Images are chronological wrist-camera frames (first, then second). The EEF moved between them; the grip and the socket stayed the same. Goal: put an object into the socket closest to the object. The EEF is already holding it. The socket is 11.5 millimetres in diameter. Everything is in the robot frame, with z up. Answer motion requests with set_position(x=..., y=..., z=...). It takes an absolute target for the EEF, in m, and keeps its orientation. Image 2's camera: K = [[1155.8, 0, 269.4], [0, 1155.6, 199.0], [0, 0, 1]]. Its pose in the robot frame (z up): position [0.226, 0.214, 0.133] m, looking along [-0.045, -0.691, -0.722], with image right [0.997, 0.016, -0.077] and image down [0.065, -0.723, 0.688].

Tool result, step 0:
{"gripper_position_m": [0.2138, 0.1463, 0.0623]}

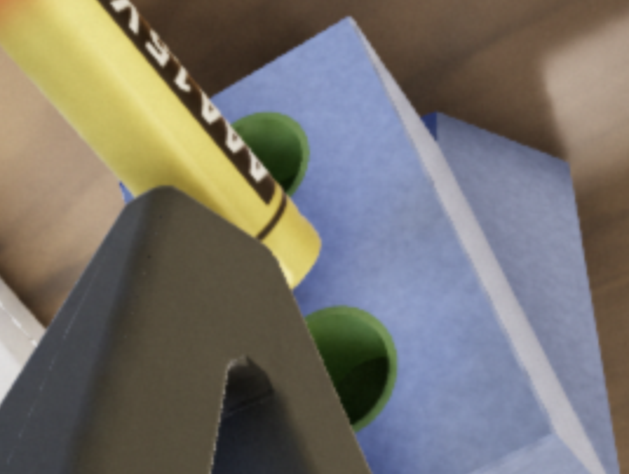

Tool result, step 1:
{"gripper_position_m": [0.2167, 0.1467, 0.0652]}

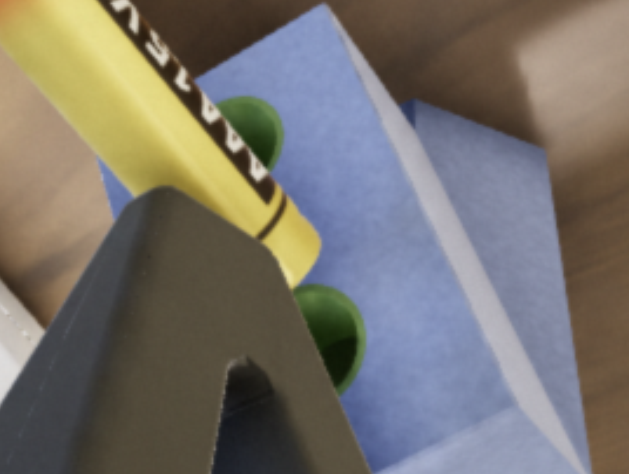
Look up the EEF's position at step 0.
[0.2138, 0.1463, 0.0623]
